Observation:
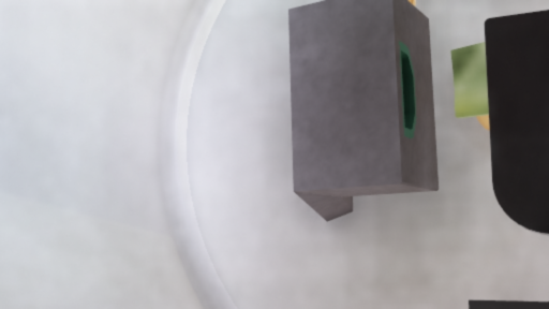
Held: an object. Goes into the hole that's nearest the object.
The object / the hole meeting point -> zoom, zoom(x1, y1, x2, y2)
zoom(370, 10, 520, 160)
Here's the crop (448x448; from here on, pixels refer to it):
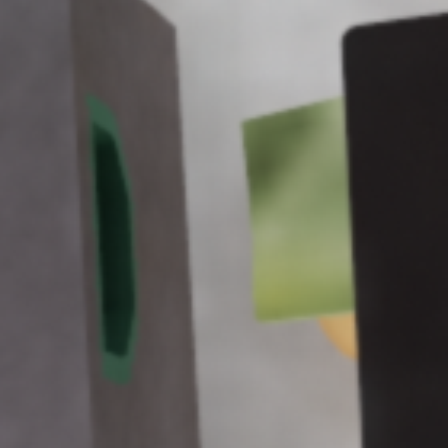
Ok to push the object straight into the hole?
Yes. It's lined up and straight, so push it straight in.
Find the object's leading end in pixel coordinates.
(251, 226)
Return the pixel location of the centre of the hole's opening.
(115, 244)
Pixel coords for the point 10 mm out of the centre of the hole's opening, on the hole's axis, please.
(225, 228)
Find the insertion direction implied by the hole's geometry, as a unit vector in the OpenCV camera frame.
[-0.85, 0.09, 0.52]
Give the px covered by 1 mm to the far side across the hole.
3.7
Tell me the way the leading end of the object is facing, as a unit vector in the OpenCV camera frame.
[-0.83, 0.10, 0.55]
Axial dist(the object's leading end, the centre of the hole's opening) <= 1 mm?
no
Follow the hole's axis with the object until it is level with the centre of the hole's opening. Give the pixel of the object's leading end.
(115, 246)
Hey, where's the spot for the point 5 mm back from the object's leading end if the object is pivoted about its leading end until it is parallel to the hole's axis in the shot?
(309, 217)
